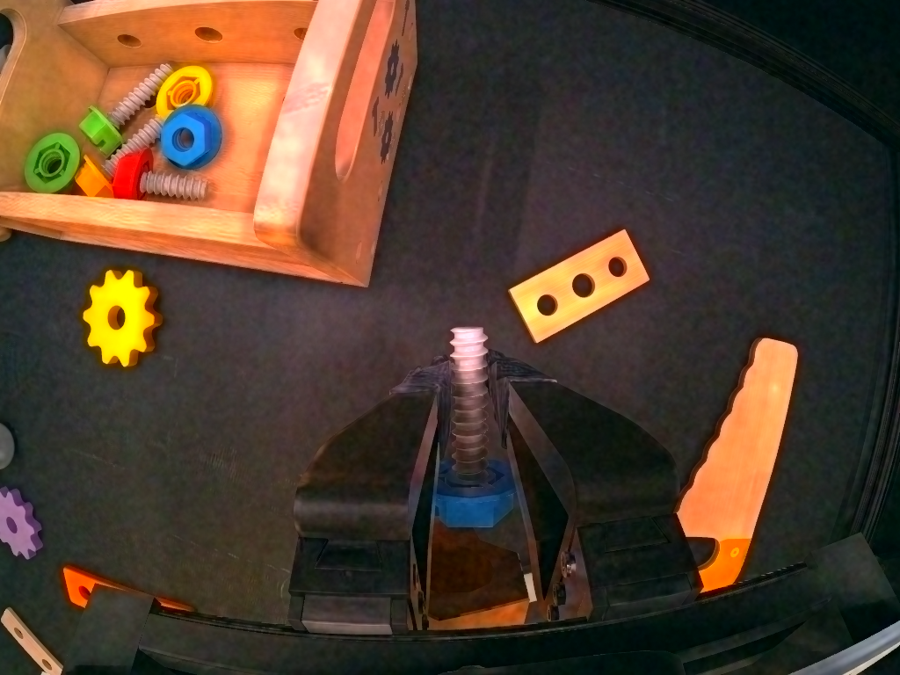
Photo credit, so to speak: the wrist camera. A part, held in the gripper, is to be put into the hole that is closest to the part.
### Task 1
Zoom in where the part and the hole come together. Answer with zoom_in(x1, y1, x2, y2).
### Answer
zoom_in(200, 190, 640, 630)
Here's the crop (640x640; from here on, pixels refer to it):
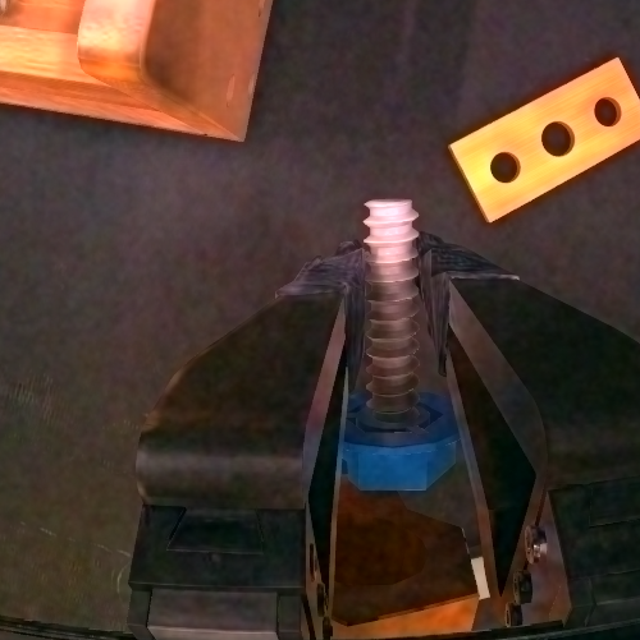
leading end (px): [393, 467]
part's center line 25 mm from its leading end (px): [392, 363]
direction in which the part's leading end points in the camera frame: [0.02, 1.00, 0.09]
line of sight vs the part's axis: 64 deg
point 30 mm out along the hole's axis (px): [371, 429]
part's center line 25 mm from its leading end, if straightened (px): [409, 362]
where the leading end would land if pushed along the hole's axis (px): [379, 545]

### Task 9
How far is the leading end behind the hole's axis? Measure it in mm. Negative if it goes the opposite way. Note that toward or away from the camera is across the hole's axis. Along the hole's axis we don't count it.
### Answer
1.9

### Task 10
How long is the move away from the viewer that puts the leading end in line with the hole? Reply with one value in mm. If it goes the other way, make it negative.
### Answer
-1.9

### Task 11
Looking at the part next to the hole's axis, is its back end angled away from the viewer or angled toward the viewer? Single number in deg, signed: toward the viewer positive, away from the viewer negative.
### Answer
4

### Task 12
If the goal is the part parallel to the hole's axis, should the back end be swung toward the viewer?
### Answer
no

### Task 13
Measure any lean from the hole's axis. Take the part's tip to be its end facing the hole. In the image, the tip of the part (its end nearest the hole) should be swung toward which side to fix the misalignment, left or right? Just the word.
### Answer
left

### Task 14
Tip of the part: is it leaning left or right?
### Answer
Right.
